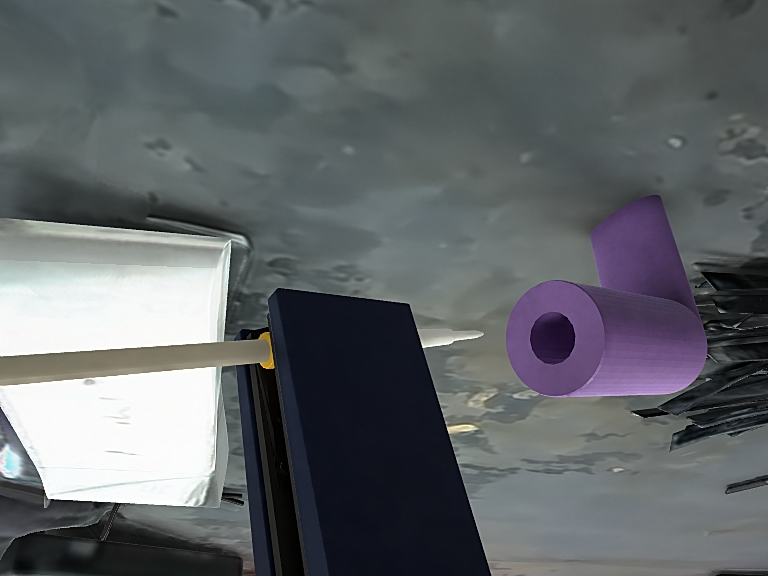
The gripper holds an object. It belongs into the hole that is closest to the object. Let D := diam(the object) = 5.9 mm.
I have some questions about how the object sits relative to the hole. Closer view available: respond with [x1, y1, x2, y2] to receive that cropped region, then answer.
[390, 220, 640, 470]
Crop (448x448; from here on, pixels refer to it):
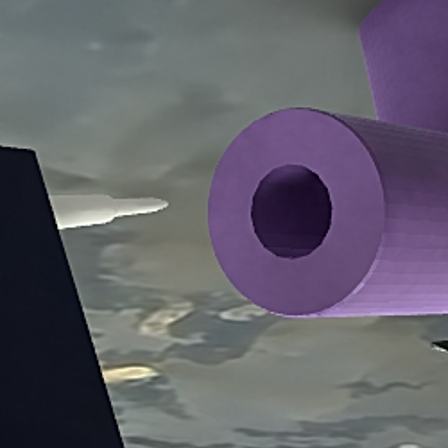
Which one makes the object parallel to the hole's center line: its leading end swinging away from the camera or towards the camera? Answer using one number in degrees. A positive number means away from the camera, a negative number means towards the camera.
3
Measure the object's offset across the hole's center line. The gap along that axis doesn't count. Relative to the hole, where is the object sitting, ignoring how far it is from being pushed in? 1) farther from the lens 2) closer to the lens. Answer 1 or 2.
1
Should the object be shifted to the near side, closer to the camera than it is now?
Yes
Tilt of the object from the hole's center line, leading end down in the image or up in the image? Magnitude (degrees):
up, 6°
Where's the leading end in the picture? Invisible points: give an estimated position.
(166, 203)
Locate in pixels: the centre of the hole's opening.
(290, 211)
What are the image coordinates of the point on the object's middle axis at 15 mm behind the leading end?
(73, 210)
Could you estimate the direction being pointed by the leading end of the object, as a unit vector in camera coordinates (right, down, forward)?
[0.78, -0.01, 0.63]
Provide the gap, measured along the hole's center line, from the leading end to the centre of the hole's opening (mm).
18.3 mm
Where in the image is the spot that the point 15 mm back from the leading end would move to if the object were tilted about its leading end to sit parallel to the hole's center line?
(78, 197)
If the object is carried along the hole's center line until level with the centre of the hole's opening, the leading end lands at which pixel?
(257, 210)
